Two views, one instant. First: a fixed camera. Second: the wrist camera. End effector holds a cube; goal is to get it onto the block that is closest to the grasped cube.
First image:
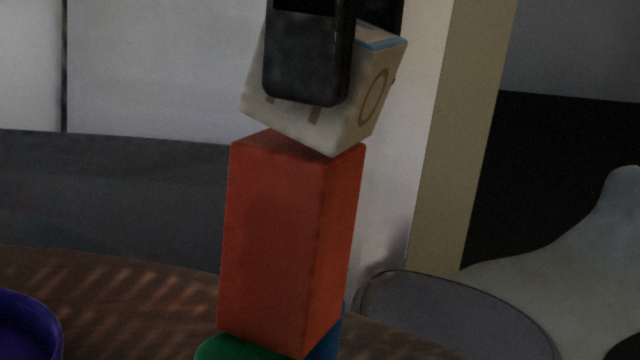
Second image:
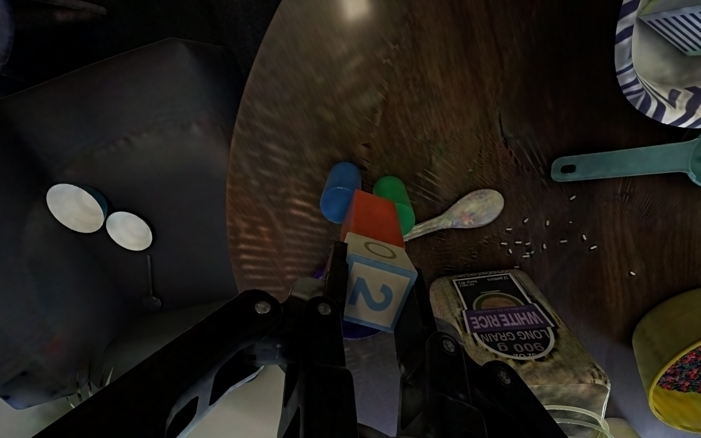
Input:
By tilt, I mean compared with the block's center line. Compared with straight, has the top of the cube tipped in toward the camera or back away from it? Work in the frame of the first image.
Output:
It has tipped 5 degrees in toward the camera.

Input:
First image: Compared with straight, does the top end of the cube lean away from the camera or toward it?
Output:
toward

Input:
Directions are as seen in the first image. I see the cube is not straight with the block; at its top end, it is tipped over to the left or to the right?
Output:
It is tipped to the right.

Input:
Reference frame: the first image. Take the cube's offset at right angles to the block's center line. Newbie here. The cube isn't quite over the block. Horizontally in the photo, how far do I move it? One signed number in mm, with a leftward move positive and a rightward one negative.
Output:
+1 mm

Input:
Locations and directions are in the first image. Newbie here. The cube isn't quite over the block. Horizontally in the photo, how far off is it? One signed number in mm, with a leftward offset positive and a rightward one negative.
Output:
-1 mm

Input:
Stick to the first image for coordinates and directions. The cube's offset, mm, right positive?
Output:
1 mm

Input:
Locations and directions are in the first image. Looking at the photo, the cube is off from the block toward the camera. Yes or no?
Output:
No

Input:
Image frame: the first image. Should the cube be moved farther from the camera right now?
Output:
No
